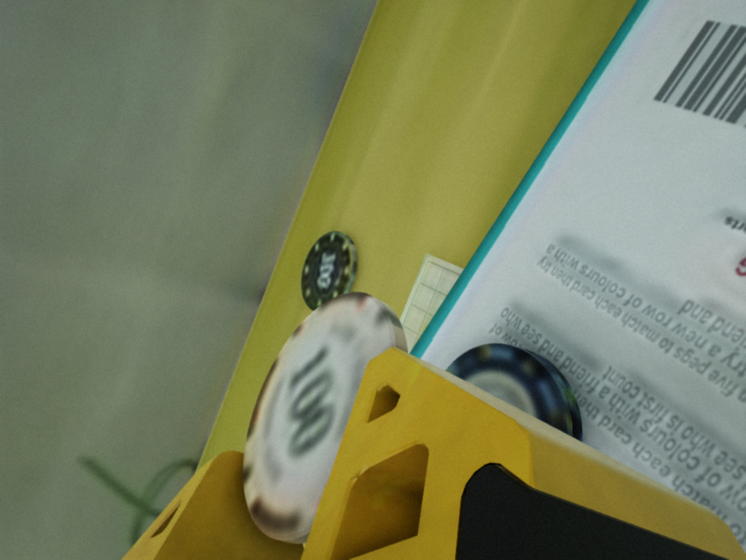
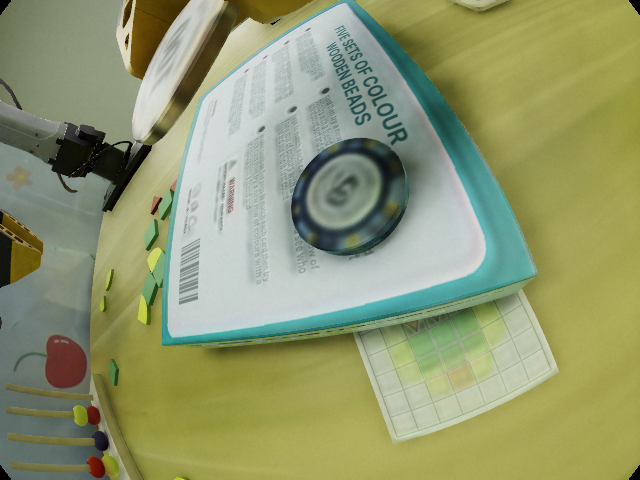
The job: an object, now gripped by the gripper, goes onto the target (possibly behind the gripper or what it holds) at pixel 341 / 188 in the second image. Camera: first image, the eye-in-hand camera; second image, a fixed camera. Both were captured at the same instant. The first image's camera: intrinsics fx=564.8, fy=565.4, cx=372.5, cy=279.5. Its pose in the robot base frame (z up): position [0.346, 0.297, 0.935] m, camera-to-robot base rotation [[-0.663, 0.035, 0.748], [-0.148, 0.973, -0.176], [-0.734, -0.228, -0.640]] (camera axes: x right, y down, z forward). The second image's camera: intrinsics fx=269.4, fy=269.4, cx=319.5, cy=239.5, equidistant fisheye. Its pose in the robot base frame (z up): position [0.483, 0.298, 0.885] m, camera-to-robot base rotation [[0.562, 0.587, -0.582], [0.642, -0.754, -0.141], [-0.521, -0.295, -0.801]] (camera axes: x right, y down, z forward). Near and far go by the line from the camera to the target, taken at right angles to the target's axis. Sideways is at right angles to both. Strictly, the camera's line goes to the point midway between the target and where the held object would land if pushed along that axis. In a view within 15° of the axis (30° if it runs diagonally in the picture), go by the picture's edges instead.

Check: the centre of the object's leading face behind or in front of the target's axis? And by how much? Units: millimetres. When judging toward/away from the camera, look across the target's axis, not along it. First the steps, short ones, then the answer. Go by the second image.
The second image: leading end at (182, 57), target at (341, 188)
The first image: leading end at (325, 410), target at (488, 425)
Let g be the gap along the axis, d the offset away from the second image's camera, and s the offset downward in the second image
s ≈ 1.2 mm
In the second image it looks 43.7 mm out along the axis: 0.64 g + 0.77 d - 0.01 s = 43.7
In the first image it looks 25.9 mm out along the axis: 0.59 g - 0.8 d - 0.12 s = 25.9
Solving: g = 56.9 mm, d = 9.4 mm
Answer: Behind, 9.4 mm

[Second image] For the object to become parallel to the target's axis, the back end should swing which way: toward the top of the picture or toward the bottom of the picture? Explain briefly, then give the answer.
Leading end at (182, 57)
10 mm back along its center line: (142, 41)
If it were straight, that would be at (148, 32)
The difference has a component of 10.6 px toward the bottom of the picture
At about 5.08 px/mm, that's 10.6 / 5.08 = 2.1 mm
Its back end leans asin(2.1 / 10) = 12° that way, so its leading end points toward the top of the picture
Answer: Up
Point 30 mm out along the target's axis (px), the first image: (400, 416)
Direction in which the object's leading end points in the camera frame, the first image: [0.76, 0.43, 0.49]
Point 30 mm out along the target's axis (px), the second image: (281, 132)
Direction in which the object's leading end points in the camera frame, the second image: [0.58, 0.05, 0.81]
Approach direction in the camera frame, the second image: [0.52, 0.29, 0.80]
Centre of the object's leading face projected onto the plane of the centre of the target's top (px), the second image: (323, 175)
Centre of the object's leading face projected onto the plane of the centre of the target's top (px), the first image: (523, 430)
